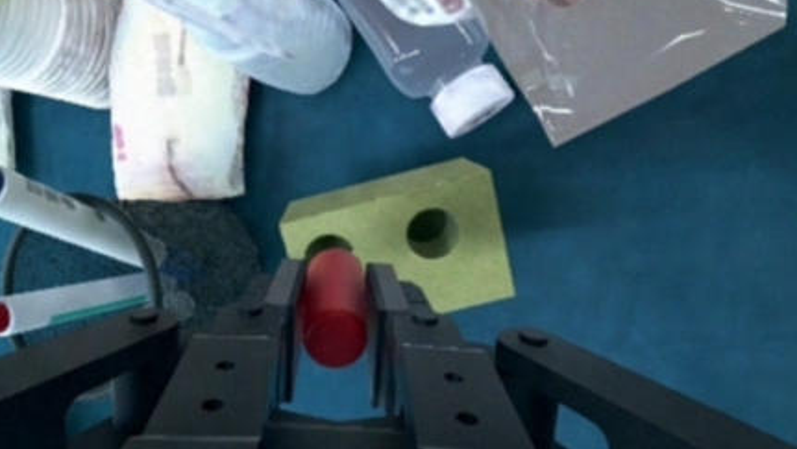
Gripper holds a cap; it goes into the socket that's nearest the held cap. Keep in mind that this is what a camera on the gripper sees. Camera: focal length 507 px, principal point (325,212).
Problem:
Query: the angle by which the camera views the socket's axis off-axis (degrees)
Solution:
18

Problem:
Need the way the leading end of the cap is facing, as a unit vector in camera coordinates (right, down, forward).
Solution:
[0.02, -0.20, 0.98]

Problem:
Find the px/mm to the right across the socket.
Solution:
2.8

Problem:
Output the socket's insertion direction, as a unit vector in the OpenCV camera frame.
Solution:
[0.02, -0.21, 0.98]

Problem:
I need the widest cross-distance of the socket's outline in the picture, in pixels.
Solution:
52

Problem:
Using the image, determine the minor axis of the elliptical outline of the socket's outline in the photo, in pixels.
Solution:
49

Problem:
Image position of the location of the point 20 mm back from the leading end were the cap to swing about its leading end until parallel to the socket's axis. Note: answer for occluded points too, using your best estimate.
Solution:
(335,301)

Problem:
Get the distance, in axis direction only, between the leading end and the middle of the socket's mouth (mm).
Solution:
27.4

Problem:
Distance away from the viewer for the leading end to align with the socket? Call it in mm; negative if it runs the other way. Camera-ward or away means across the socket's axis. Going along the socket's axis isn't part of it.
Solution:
3.6

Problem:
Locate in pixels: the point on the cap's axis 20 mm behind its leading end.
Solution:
(335,300)

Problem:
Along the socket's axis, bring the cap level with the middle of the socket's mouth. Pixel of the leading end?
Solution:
(336,250)

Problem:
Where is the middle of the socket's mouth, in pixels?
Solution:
(329,259)

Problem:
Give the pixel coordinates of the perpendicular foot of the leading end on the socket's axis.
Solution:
(328,286)

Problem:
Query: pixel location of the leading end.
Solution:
(335,275)

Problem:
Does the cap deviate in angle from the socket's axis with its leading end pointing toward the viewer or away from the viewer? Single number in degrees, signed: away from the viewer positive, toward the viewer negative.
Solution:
0
